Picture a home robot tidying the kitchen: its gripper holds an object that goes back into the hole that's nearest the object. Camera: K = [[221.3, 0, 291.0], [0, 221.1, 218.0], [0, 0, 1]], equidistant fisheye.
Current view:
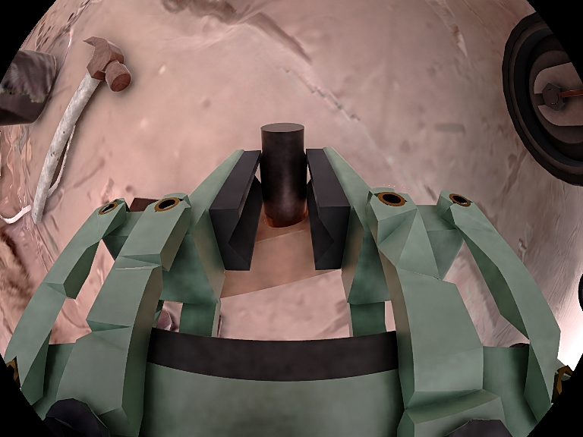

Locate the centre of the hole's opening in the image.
(286, 215)

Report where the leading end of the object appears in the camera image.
(284, 208)

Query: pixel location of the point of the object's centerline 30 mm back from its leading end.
(282, 146)

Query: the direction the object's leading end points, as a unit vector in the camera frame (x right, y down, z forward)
[0.01, 0.81, 0.59]

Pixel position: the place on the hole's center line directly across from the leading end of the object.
(284, 208)

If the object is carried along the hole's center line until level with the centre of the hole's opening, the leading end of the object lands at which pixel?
(286, 215)

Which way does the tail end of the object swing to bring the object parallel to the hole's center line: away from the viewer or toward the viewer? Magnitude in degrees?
away, 10 deg

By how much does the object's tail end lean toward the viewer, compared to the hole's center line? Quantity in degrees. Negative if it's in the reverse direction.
10

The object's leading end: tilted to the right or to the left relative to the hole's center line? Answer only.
left

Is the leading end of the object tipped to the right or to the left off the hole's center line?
left
